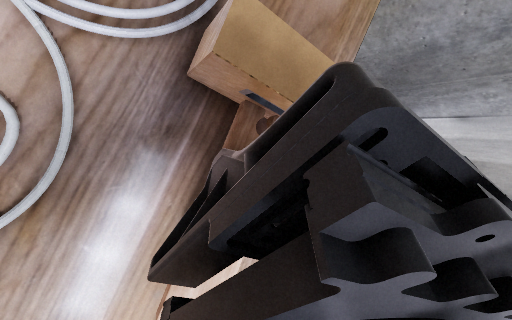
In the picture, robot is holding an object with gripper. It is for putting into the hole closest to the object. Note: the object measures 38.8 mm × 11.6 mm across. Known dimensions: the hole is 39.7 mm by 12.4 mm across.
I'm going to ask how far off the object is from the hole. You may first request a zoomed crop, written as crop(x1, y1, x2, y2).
crop(200, 40, 320, 160)
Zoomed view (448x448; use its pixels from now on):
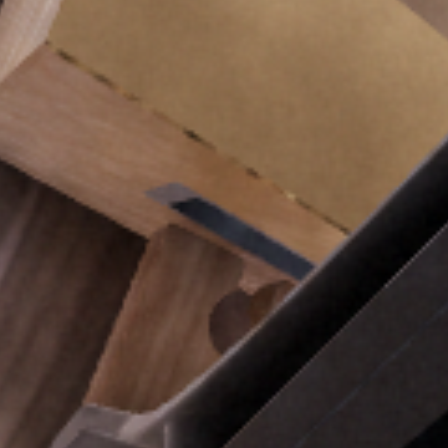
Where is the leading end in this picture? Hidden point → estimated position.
(253, 271)
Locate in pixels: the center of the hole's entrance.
(276, 255)
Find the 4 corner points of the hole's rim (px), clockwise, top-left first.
(167, 204), (198, 197), (379, 303), (339, 303)
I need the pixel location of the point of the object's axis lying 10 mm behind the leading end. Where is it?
(234, 321)
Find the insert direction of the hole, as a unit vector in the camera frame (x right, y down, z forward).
[0.38, -0.93, 0.04]
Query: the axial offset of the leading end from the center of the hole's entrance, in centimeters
0.2 cm
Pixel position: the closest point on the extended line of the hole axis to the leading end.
(271, 266)
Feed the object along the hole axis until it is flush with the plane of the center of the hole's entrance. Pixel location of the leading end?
(257, 261)
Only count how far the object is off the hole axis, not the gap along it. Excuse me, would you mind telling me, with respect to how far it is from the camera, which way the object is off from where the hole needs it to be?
Too far from the camera
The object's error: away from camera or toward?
Away from the camera.
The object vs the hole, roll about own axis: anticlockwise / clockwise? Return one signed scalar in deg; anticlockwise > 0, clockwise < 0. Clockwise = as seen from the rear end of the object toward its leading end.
+8
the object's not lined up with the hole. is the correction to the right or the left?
to the right
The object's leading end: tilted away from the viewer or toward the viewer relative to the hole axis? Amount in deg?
Away, 2°
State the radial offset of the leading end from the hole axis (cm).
0.9 cm
